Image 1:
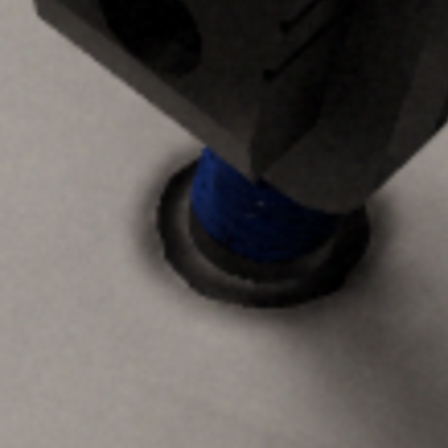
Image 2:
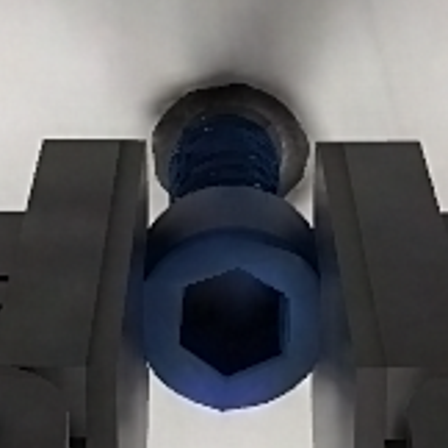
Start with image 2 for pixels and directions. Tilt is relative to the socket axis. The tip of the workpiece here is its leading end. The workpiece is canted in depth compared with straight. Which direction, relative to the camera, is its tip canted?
Away from the camera
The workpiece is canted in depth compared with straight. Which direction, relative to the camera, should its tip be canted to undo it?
Toward the camera
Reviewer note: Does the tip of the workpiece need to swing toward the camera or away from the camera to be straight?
The tip needs to swing 6° toward the camera.
